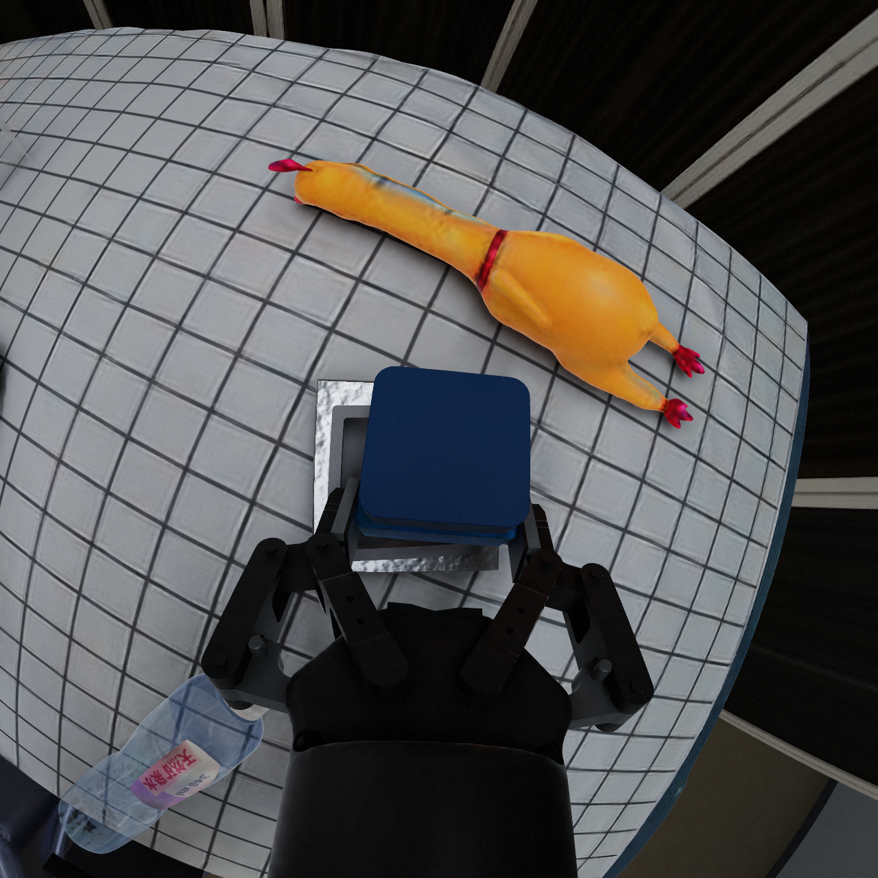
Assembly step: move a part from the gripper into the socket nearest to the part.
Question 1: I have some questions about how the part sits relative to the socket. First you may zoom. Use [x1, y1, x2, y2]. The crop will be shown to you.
[300, 300, 590, 590]
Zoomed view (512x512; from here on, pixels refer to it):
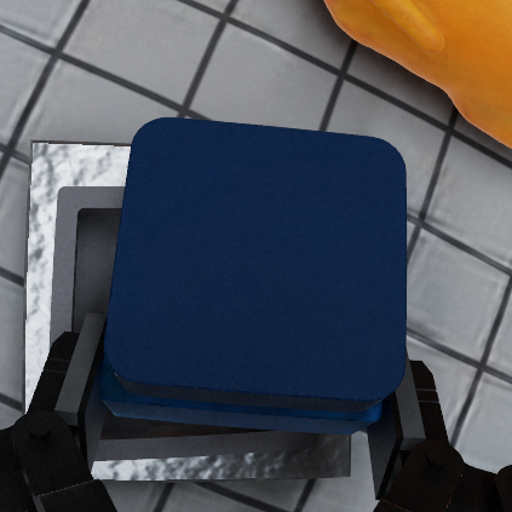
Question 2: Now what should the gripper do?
Tilt the part's back end 7.2 deg to the right and 15.3 deg toward the bottom of the picture, pivoting on its leading end. Turn it 8.0 deg anticlockwise, as seen from its back end. Move the part 15.2 mm to the left and 3.7 mm toward the bottom of the picture. Then guide it straight in.
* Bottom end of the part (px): (248, 311)
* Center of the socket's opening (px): (185, 323)
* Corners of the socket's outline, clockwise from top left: (73, 201), (298, 210), (295, 438), (68, 439)
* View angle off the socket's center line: 6.6 deg
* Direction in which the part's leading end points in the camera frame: [-0.06, 0.34, 0.94]
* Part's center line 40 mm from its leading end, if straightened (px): (282, 312)
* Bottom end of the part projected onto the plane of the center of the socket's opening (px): (234, 311)
